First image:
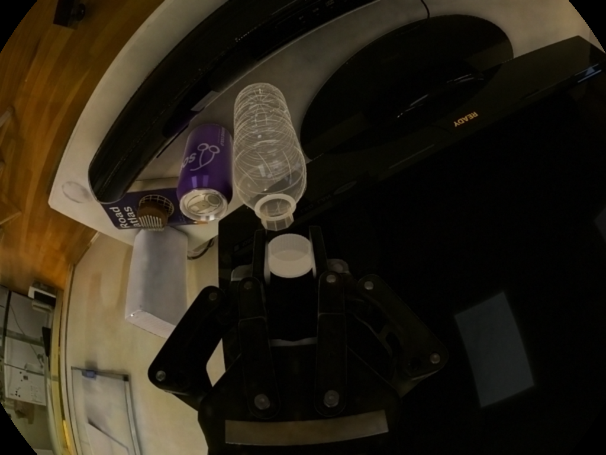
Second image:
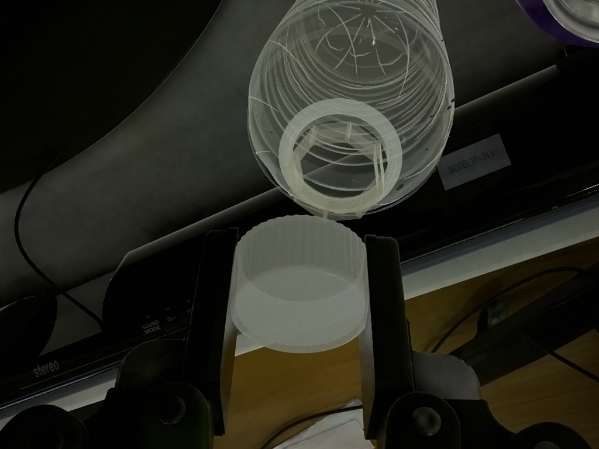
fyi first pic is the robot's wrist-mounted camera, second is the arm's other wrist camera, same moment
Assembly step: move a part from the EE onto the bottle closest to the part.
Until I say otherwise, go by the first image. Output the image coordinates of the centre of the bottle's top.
(277, 222)
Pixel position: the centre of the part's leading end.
(289, 249)
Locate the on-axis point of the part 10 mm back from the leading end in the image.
(290, 261)
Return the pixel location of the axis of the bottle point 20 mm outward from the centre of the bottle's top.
(282, 245)
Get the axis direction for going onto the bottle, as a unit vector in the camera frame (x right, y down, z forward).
[-0.20, -0.83, 0.52]
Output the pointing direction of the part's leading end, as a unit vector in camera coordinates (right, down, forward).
[-0.07, -0.69, 0.72]
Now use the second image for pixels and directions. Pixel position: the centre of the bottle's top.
(335, 180)
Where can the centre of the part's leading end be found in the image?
(301, 263)
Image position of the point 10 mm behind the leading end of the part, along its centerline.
(300, 300)
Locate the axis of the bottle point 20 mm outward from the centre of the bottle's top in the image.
(326, 222)
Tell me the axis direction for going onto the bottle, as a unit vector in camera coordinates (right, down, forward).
[0.13, -0.51, 0.85]
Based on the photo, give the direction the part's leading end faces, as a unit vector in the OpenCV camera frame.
[0.02, -0.70, 0.71]
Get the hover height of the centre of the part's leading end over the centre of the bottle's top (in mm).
26.9
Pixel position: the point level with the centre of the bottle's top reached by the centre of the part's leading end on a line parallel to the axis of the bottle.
(315, 202)
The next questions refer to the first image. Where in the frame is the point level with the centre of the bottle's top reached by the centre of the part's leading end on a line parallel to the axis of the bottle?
(283, 215)
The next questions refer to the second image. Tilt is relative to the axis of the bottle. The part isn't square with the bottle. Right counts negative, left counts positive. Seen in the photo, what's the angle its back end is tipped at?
-9°
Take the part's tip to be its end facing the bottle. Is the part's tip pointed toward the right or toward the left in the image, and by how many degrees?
Toward the left, 9°
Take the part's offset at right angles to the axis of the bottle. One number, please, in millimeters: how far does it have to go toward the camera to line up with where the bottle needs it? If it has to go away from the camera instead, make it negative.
+7.2 mm
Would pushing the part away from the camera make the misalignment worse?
Yes
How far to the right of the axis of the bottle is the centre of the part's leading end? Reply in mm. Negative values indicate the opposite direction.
-3.5
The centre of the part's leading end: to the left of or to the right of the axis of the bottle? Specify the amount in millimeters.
3.5 mm left
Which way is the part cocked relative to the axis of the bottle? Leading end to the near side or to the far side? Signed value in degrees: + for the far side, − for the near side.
-13
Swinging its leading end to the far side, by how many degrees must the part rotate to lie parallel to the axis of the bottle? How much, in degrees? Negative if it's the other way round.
13
